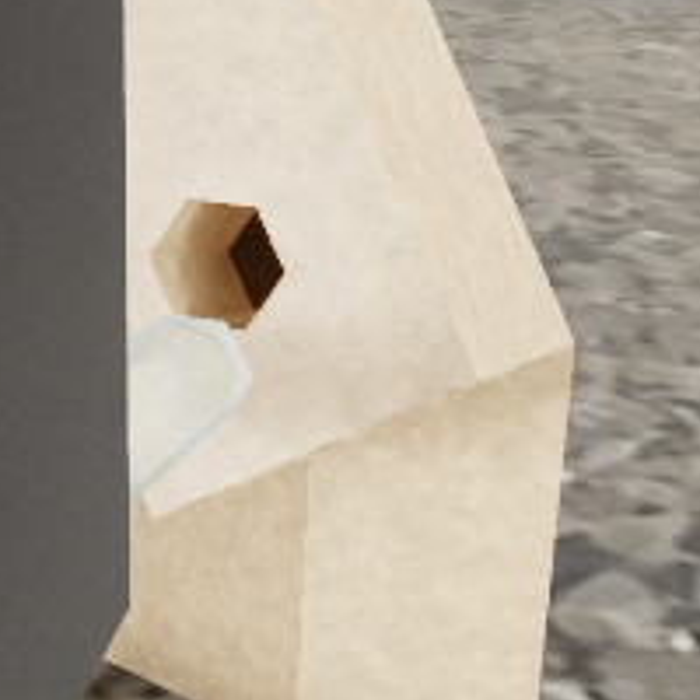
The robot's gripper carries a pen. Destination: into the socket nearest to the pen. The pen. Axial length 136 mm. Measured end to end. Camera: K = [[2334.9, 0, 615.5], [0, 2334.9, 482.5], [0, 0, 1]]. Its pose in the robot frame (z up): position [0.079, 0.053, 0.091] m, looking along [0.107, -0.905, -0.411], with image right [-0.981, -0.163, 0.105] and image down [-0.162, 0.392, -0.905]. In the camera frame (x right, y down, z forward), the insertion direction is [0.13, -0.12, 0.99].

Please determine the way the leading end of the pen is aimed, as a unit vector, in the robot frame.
[0.01, -0.99, -0.13]

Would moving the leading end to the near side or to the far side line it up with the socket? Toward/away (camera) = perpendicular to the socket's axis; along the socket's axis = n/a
Near side

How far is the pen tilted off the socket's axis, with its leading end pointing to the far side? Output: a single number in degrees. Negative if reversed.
-2.0

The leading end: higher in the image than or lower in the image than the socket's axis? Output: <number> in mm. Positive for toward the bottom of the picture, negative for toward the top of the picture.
+7

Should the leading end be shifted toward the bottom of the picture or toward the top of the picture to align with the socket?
Up

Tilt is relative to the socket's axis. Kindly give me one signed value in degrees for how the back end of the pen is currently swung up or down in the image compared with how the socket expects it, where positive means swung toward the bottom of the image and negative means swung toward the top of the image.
+9.1°

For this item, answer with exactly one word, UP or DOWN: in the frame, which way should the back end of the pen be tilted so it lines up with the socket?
UP

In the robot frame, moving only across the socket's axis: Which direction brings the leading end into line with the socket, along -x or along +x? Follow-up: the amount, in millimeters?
0 mm

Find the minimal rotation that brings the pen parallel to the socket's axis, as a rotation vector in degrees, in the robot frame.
[9, 0, -1]

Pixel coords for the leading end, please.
(195, 369)

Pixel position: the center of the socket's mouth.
(216, 264)

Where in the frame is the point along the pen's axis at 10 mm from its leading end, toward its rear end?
(145, 407)

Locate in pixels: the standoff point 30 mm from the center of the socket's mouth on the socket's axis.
(49, 279)

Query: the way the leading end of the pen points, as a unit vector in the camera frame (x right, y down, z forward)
[0.13, -0.28, 0.95]

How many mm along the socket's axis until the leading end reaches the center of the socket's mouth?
2 mm

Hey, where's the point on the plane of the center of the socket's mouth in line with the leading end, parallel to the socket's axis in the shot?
(205, 367)

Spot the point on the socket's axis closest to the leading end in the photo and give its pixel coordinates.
(206, 265)
